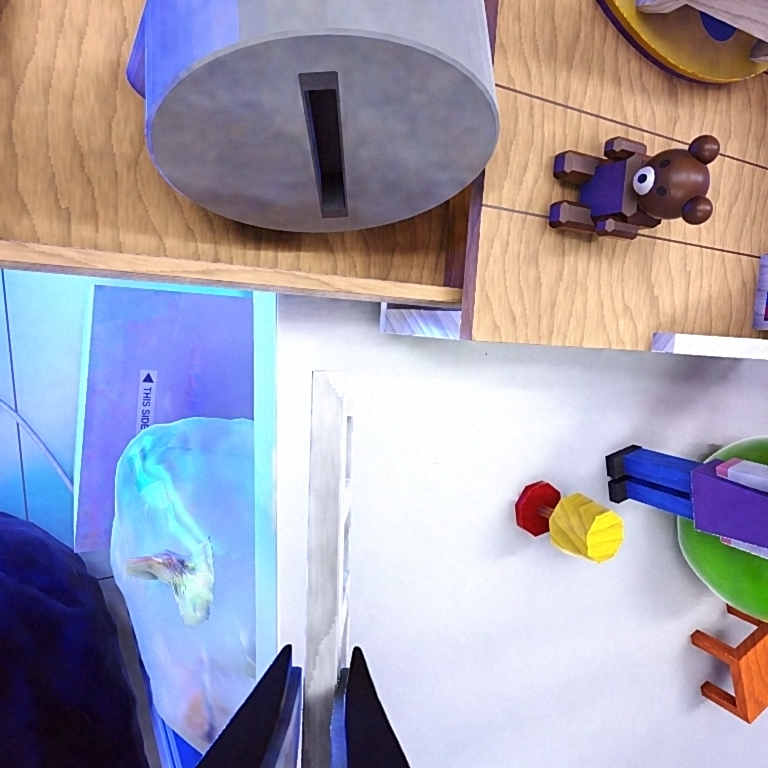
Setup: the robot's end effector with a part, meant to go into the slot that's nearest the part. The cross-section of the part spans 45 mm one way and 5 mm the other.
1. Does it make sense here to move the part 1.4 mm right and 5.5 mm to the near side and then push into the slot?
Not yet. That move goes the wrong way. Tilt the part's back end 5 degrees right and 6 degrees to the near side, pivoting on its leading end. Move the part 1.4 mm right and 5.5 mm to the far side. Then slide it straight in.
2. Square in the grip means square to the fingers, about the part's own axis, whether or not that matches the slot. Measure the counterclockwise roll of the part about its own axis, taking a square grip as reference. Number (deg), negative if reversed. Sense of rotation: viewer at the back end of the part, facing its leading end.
-1
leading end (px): (337, 382)
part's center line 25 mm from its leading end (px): (333, 514)
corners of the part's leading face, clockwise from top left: (311, 369), (343, 370), (354, 390), (332, 390)
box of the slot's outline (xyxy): [303, 88, 345, 210]
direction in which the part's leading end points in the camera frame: [0.02, -1.00, 0.08]
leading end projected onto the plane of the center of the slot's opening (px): (320, 145)
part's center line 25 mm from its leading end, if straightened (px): (346, 515)
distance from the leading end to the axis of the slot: 5.7 mm
